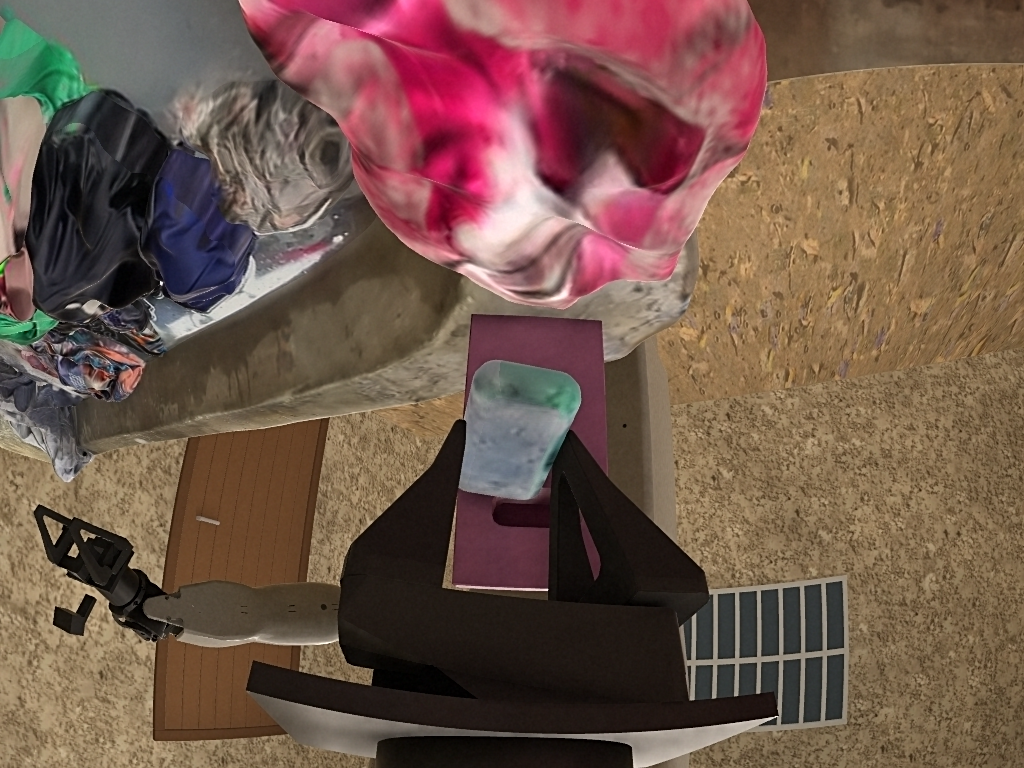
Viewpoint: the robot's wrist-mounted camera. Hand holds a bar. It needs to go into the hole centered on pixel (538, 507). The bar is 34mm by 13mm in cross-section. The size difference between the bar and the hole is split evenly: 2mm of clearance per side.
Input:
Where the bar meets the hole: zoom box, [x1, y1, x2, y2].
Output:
[360, 330, 660, 630]
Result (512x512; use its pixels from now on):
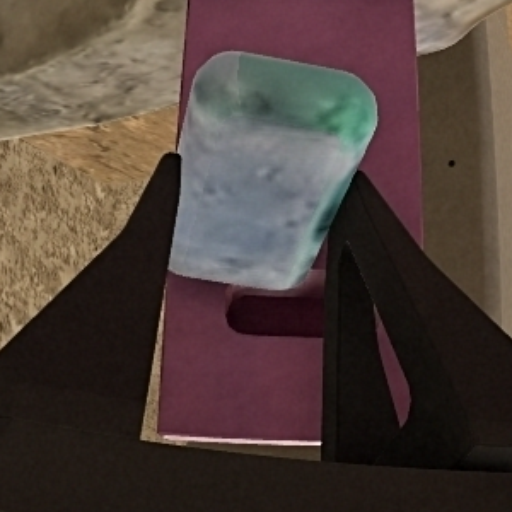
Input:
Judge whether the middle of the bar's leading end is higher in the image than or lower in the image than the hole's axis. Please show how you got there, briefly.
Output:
Leading end at (228, 267), hole at (303, 302)
Gap along the axis ≈ 13.9 mm
Pushed straight in, it lands at (228, 280)
Its miss has a component of 21.9 px up in the image
Scale that way ≈ 4.03 px/mm
Offset = 21.9 / 4.03 = 5.4 mm
Answer: higher
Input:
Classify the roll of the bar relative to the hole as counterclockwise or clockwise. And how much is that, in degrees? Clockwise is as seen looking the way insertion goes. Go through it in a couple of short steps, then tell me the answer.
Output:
Across its leading end, its midline runs from (166, 257) to (290, 277)
Matched to the hole, that would run from (166, 260) to (290, 274)
So it's rolled about 3° clockwise
Answer: clockwise, 3 degrees
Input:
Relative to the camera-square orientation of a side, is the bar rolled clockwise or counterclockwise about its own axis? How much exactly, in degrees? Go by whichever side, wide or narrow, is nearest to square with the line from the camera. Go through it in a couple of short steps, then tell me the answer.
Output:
Across its leading end, its midline runs from (166, 257) to (290, 277)
Square to the camera, that would run from (169, 247) to (288, 287)
So it's rolled about 12° counterclockwise
Answer: counterclockwise, 12 degrees
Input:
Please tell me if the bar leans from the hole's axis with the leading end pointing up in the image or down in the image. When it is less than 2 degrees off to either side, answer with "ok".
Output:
down
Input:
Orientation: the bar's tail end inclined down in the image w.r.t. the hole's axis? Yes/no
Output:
no
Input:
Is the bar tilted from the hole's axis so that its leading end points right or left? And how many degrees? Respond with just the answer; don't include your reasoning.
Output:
left, 10 degrees
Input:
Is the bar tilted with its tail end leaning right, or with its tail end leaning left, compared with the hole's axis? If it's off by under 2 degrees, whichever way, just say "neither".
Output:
right
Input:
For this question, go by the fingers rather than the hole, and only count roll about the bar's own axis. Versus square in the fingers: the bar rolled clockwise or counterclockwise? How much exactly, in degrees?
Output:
clockwise, 1 degree
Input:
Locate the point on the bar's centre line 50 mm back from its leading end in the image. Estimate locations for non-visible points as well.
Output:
(279, 120)
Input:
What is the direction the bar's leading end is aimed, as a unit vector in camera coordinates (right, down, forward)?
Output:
[-0.21, 0.69, 0.69]
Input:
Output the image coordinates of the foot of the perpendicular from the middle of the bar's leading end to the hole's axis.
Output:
(309, 291)
